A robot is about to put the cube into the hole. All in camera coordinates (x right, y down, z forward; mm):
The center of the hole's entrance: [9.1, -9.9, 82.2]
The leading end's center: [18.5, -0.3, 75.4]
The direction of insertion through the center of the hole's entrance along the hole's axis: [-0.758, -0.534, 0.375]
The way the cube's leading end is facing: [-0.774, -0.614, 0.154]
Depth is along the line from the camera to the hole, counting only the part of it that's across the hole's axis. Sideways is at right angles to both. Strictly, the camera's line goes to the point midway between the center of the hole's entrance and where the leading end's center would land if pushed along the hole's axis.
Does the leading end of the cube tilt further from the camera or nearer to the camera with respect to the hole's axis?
nearer
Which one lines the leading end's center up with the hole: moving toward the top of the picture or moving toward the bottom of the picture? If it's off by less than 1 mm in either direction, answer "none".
up
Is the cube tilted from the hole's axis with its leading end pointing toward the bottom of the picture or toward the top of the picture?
up
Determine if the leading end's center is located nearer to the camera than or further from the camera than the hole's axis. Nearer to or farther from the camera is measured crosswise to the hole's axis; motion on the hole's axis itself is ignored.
nearer
